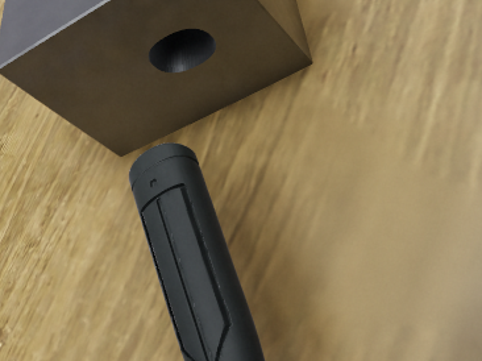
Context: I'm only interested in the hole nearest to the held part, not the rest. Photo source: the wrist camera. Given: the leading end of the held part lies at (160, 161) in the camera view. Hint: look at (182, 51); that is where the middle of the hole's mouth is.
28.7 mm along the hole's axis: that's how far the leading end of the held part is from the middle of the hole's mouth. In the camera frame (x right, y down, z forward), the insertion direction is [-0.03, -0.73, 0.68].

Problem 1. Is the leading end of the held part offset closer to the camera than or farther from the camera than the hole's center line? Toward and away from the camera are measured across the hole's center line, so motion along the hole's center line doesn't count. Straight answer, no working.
farther

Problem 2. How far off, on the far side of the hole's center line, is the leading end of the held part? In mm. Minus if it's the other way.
10.0

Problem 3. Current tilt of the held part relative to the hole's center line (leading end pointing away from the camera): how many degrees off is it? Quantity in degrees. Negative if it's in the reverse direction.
5

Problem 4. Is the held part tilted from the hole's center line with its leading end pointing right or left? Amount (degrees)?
11° left

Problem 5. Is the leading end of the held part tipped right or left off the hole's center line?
left
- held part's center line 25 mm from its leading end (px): (185, 239)
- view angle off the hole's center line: 47°
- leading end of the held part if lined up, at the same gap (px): (189, 136)
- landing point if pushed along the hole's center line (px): (155, 77)
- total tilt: 13°
